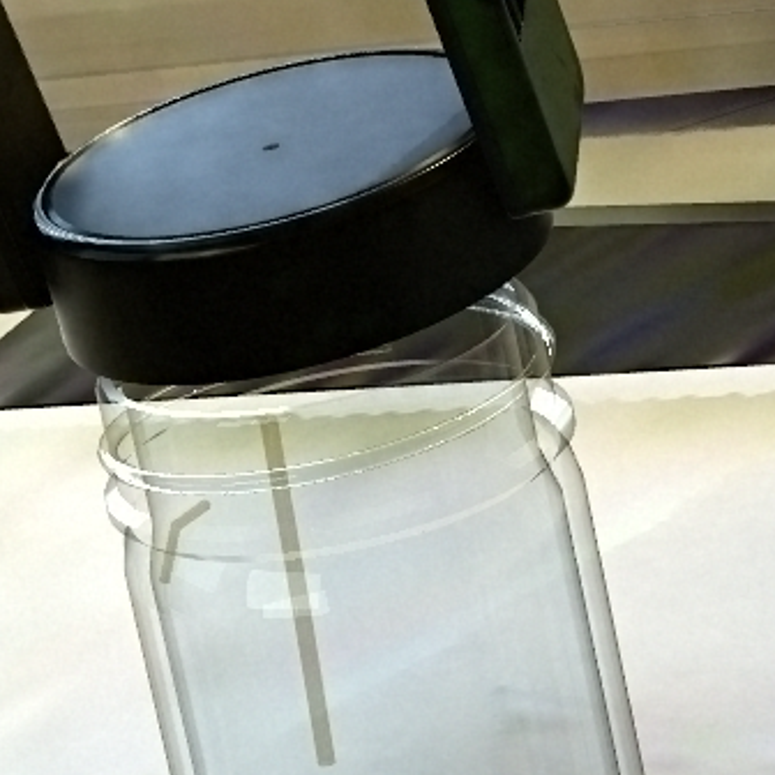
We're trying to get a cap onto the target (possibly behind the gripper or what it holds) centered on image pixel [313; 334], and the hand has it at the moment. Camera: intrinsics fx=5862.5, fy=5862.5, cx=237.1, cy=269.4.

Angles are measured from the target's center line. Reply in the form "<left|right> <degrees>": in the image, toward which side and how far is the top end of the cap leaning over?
left 4.0

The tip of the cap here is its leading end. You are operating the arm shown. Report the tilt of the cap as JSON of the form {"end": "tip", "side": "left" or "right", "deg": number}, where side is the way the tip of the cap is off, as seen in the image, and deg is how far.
{"end": "tip", "side": "right", "deg": 4.0}

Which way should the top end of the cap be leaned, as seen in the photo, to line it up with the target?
Right

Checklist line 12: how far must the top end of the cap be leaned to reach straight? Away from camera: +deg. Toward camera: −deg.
2.1°
